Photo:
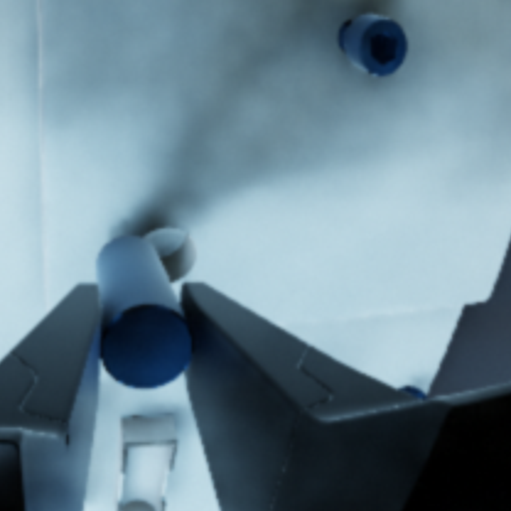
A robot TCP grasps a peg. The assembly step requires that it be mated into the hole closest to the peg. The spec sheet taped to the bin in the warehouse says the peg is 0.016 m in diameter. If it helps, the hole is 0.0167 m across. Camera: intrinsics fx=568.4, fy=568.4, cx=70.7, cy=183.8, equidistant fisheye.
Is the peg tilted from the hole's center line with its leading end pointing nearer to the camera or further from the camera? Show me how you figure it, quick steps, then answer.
Leading end at (127, 266)
30 mm back along its center line: (138, 309)
If it were straight, that would be at (141, 342)
The difference has a component of 30.0 px nearer to the camera
At about 3.84 px/mm, that's 30.0 / 3.84 = 7.8 mm
Its back end leans asin(7.8 / 30) = 15° that way, so its leading end points further from the camera
Answer: further
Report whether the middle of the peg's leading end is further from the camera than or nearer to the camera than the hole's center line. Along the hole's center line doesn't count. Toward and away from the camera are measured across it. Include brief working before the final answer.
Leading end at (127, 266), hole at (164, 257)
Gap along the axis ≈ 4.4 mm
Pushed straight in, it lands at (125, 257)
Its miss has a component of 9.7 px nearer to the camera
Scale that way ≈ 3.3 px/mm
Offset = 9.7 / 3.3 = 2.9 mm
Answer: nearer
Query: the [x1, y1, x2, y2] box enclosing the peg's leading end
[95, 234, 159, 296]
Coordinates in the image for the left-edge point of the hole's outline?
(133, 265)
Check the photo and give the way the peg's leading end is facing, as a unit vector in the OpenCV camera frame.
[0.03, -0.15, 0.99]
